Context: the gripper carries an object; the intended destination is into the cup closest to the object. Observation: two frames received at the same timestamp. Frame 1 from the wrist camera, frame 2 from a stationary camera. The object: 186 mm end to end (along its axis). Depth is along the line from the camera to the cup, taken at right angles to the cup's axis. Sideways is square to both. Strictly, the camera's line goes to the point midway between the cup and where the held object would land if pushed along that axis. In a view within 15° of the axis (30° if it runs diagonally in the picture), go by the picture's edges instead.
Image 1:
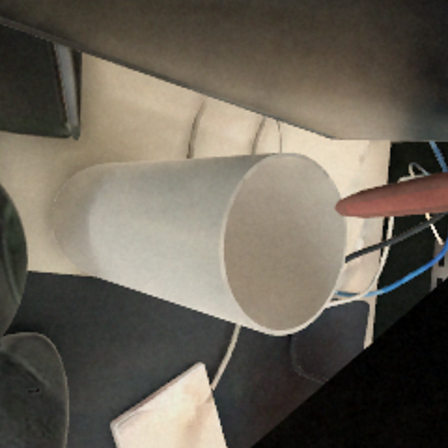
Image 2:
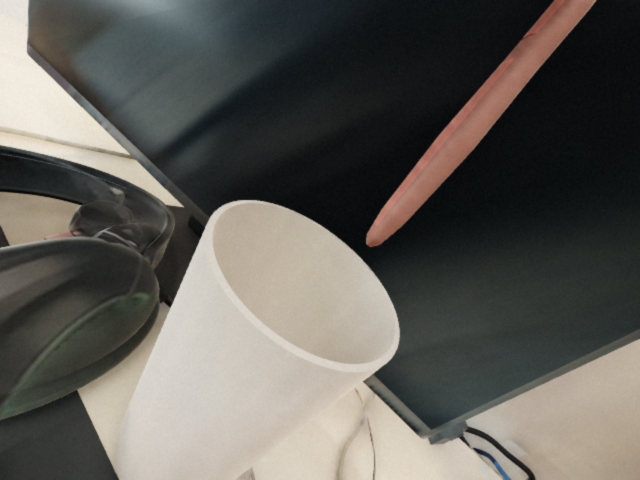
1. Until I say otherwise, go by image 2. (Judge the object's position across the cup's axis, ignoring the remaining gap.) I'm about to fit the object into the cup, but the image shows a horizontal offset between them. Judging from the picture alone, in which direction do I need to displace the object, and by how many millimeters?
Left, 11.3 mm.
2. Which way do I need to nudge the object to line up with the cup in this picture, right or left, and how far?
Left, 11.3 mm
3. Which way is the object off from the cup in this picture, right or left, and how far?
Right, 11.3 mm
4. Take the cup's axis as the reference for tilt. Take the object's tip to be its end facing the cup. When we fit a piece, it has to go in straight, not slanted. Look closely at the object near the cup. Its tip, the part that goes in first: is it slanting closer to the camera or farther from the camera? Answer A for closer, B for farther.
A
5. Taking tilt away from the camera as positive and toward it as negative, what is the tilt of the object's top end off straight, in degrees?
+9°
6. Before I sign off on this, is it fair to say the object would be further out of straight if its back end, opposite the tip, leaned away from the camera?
Yes
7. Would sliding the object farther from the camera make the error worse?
Yes
